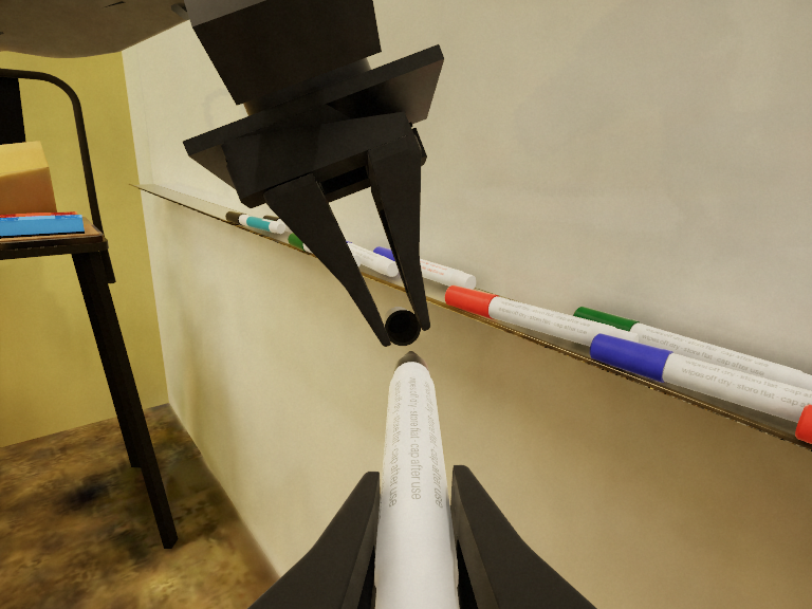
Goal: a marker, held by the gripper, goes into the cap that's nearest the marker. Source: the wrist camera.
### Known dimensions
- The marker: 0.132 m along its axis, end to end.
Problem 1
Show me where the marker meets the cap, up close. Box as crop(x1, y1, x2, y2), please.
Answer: crop(350, 300, 460, 410)
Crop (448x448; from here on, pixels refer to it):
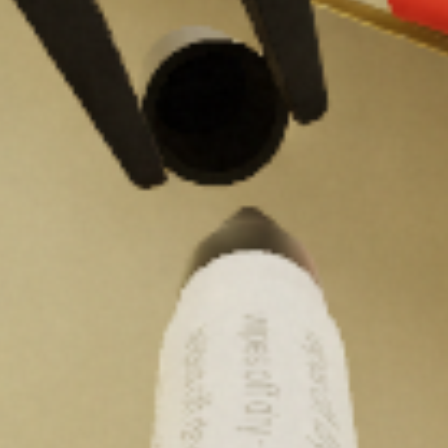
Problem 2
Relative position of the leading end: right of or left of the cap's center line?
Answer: right
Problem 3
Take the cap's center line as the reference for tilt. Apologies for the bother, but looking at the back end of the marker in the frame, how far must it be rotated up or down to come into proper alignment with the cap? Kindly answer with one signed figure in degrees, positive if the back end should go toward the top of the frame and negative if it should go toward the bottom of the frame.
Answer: +11°
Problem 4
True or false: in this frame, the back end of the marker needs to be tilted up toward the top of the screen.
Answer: True
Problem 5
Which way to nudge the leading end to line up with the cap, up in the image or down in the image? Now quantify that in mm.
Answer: 7 mm up
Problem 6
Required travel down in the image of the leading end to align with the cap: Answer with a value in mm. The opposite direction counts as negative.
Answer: -7
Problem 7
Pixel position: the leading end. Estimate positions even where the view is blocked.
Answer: x=248, y=217
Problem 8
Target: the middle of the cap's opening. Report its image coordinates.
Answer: x=215, y=113
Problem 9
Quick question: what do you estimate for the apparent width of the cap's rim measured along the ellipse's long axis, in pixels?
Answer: 120
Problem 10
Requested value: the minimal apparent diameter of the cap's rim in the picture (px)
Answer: 117
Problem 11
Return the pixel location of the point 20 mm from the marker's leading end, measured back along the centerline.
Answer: x=250, y=293
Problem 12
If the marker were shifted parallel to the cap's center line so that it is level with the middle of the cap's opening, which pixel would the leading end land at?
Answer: x=222, y=170
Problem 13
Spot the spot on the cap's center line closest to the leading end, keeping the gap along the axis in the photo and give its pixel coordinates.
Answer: x=240, y=150
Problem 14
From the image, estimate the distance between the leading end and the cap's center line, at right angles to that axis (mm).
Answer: 7
